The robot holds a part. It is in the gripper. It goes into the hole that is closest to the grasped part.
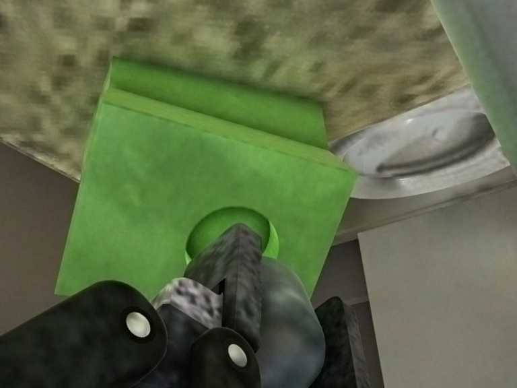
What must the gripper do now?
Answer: Swing the part's tail end 4° to the right, pivoting on its leading end. Shift the part 3.0 mm away from the viewer. Then guide it straight in.
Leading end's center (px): [249, 307]
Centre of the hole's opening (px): [232, 250]
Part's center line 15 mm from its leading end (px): [257, 341]
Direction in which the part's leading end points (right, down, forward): [-0.13, -0.34, 0.93]
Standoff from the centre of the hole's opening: 41.0 mm
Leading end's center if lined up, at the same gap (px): [254, 315]
